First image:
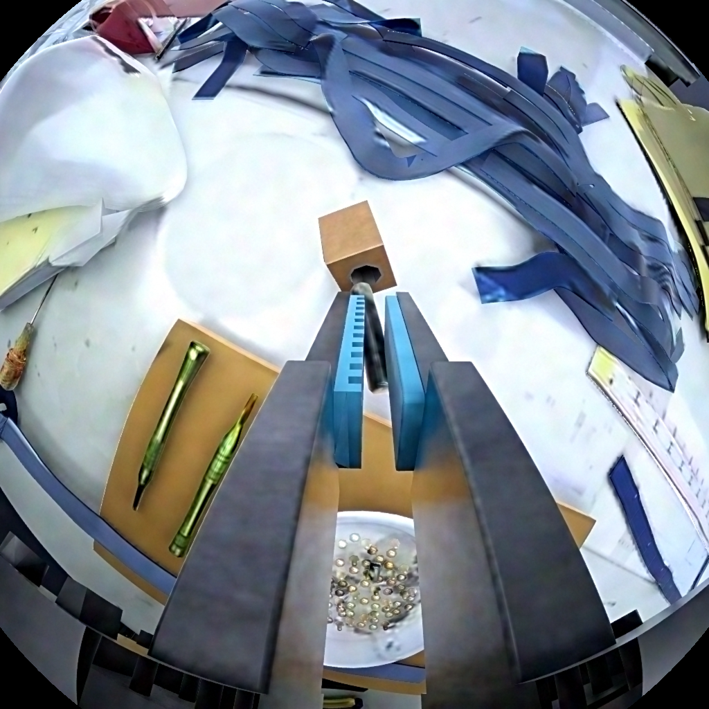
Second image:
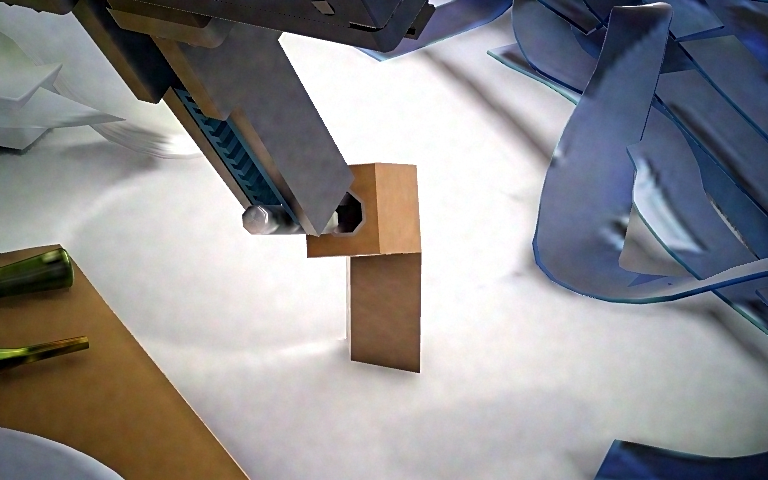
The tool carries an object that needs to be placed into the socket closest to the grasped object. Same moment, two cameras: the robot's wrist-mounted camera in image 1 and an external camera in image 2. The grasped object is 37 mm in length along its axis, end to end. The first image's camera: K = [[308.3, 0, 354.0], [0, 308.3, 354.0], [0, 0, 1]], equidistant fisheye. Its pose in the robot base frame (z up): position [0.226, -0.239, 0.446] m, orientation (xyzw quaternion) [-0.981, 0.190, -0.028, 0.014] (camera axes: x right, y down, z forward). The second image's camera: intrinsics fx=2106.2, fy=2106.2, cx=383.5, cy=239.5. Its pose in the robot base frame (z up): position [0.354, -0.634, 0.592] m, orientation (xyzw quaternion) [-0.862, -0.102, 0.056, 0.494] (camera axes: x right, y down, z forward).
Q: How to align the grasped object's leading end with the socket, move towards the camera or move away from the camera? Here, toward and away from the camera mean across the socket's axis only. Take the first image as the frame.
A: towards
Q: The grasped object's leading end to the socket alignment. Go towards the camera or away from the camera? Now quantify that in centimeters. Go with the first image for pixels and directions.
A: towards, 0.2 cm
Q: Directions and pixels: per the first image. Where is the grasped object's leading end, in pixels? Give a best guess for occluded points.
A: [360, 287]
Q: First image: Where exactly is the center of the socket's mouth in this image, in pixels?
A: [365, 276]
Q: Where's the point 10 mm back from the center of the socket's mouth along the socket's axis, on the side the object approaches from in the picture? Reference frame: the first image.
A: [371, 298]
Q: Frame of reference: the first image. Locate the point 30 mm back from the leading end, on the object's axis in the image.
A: [377, 366]
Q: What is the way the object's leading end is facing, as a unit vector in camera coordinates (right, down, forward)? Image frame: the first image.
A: [-0.15, -0.87, 0.48]
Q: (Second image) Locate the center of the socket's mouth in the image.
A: [342, 212]
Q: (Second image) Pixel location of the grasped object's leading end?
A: [326, 219]
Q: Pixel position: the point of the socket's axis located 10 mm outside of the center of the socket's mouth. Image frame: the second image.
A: [324, 212]
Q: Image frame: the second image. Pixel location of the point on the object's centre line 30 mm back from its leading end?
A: [269, 219]
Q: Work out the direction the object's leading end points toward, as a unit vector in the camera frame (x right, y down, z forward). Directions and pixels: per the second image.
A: [0.40, -0.01, 0.91]
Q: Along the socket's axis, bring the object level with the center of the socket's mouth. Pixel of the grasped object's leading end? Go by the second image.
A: [331, 219]
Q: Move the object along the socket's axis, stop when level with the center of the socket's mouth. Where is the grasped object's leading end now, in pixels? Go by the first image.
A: [358, 281]
